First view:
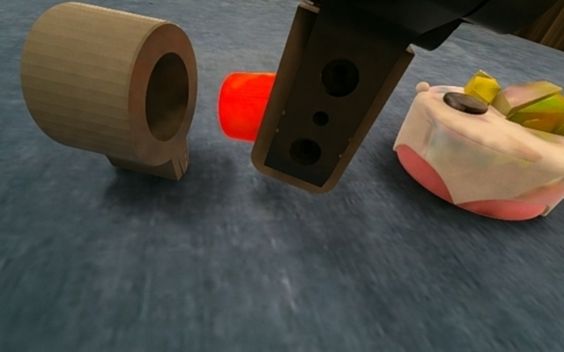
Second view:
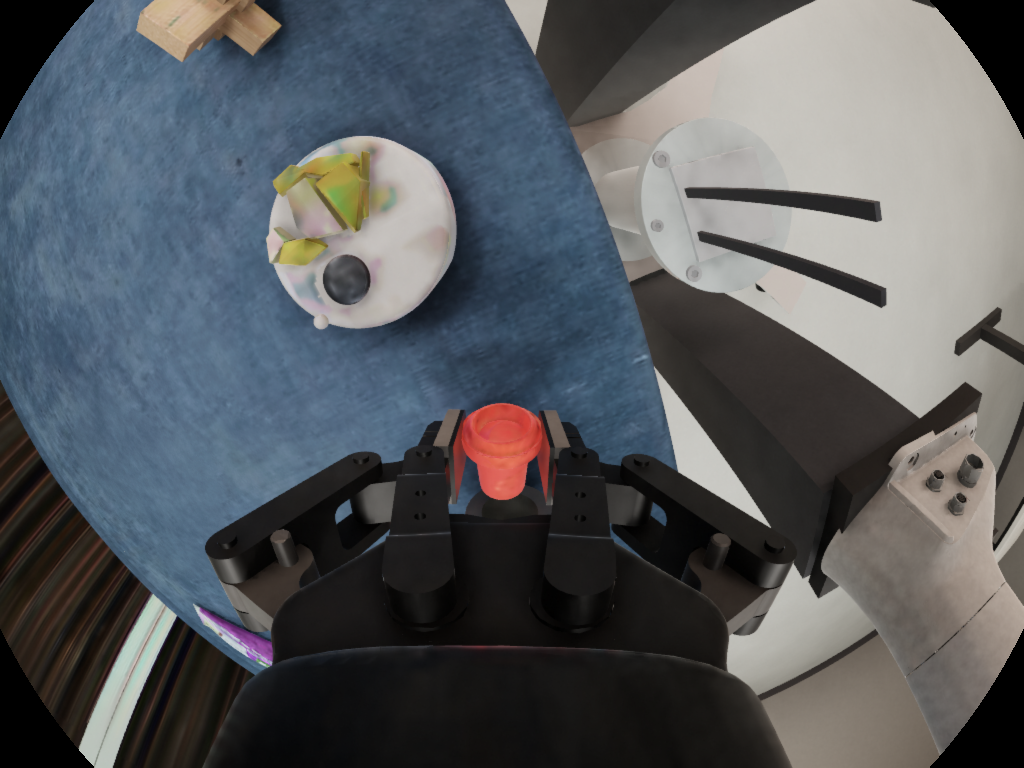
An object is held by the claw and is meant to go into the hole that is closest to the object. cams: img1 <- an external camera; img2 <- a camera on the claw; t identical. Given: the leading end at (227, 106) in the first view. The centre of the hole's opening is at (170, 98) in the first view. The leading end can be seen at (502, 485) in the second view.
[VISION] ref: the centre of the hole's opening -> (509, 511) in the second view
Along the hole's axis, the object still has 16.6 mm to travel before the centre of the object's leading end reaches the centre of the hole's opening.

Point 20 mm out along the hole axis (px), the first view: (235, 113)
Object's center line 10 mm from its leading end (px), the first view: (260, 108)
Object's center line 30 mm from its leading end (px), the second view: (501, 433)
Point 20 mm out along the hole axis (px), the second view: (509, 478)
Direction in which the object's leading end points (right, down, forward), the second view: [-0.01, 0.83, 0.56]
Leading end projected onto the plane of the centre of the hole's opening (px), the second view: (503, 511)
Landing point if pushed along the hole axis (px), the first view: (174, 94)
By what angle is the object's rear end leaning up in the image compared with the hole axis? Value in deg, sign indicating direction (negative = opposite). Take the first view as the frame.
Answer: 7
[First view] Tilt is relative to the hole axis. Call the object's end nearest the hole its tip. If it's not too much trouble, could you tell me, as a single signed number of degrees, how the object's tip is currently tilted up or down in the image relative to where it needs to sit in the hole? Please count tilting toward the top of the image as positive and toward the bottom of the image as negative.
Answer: -7°
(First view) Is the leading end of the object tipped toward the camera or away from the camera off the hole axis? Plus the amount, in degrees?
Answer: Away, 4°
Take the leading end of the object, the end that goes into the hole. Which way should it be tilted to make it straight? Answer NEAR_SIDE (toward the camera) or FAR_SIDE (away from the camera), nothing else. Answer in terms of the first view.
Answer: NEAR_SIDE
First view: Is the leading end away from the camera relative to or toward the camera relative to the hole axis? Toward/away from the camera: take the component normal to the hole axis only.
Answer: Away
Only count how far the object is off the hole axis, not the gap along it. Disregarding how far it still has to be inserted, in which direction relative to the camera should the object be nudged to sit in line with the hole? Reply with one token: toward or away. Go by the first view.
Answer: toward
